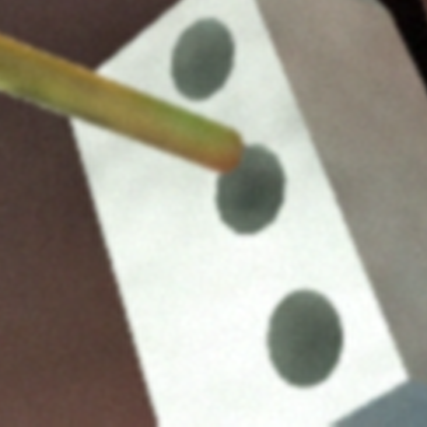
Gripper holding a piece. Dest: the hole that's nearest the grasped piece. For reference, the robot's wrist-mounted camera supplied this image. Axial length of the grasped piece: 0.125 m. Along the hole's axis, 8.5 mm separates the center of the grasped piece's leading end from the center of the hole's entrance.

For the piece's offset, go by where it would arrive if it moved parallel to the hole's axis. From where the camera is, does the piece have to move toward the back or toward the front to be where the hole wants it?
back
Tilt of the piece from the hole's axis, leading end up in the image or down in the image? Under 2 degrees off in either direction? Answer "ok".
Down
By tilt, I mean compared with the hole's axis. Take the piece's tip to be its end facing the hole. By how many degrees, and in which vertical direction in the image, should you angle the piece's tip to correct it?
3° up
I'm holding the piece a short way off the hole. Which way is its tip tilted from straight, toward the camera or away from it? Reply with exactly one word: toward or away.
toward
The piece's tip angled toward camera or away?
toward
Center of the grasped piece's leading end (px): (225, 150)
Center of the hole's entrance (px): (249, 189)
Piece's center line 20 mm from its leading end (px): (105, 103)
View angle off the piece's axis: 47 degrees
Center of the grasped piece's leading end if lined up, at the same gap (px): (202, 174)
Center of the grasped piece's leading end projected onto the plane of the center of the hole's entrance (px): (273, 165)
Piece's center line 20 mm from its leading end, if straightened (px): (107, 113)
